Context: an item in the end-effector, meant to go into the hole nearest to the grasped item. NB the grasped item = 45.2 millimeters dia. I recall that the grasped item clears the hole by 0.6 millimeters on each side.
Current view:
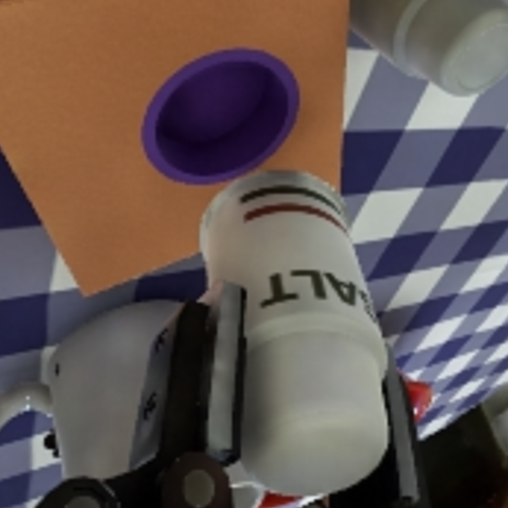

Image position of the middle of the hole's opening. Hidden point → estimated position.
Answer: (224, 122)
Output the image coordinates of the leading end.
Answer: (275, 230)
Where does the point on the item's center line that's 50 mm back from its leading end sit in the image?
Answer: (301, 370)
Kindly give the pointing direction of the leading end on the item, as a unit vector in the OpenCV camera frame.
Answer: [-0.12, -0.51, 0.85]
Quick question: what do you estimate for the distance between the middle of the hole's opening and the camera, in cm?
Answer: 18.1 cm
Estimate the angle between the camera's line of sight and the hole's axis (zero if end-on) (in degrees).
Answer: 43°
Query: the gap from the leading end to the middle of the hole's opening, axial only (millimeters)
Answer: 37.8 mm
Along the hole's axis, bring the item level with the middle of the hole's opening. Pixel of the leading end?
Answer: (229, 152)
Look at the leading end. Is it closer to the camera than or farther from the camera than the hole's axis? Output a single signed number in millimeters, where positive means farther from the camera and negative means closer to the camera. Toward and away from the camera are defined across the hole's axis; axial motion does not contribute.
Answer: 13.4
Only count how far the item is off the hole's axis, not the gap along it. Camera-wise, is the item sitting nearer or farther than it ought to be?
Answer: farther
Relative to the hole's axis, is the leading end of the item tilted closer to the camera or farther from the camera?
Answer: Farther
